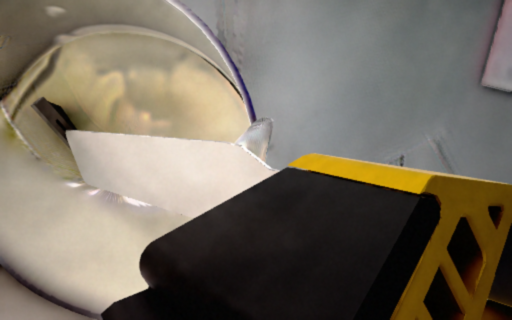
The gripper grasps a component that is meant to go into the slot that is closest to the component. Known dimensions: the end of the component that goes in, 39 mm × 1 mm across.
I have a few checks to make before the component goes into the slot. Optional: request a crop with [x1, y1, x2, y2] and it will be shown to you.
[0, 70, 150, 220]
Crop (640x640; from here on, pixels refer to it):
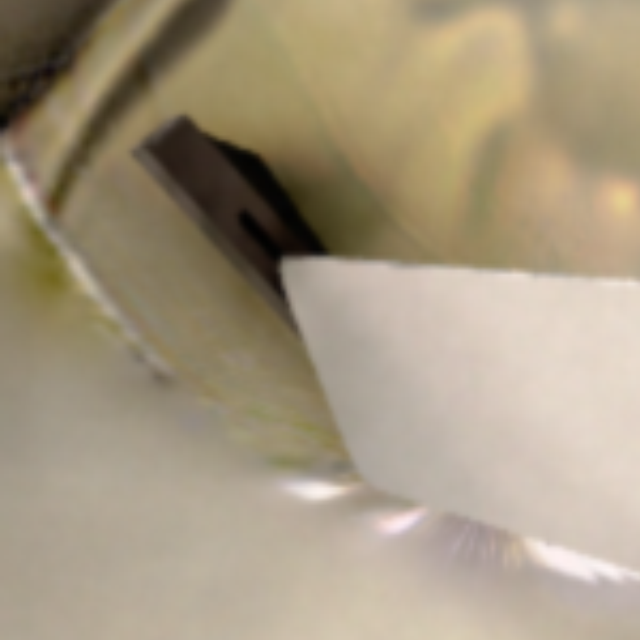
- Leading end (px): (318, 369)
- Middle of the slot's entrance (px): (326, 309)
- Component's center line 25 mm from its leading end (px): (367, 380)
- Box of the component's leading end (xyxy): [277, 271, 358, 465]
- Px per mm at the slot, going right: 6.4
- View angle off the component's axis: 17°

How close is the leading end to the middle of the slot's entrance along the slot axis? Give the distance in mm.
Unclear when looking along the axis: roughly 0 to 26 mm. A look from the side would settle it.
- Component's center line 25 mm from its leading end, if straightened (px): (356, 376)
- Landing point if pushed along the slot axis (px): (312, 368)
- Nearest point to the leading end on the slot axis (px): (332, 309)

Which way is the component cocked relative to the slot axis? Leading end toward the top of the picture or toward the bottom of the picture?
Up

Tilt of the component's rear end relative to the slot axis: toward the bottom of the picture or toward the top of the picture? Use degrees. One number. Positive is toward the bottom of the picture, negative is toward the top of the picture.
2

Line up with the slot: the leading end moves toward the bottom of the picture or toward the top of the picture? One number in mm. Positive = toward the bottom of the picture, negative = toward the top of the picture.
-9.4

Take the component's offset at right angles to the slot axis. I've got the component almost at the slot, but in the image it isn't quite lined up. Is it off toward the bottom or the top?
bottom

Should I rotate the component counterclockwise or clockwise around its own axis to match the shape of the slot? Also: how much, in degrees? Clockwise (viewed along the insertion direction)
20° counterclockwise

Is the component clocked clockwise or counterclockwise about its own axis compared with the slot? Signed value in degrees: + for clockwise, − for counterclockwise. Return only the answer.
20

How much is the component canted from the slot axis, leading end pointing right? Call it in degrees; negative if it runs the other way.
-4

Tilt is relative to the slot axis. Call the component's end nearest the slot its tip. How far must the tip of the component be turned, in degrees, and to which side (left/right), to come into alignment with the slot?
4 degrees, right
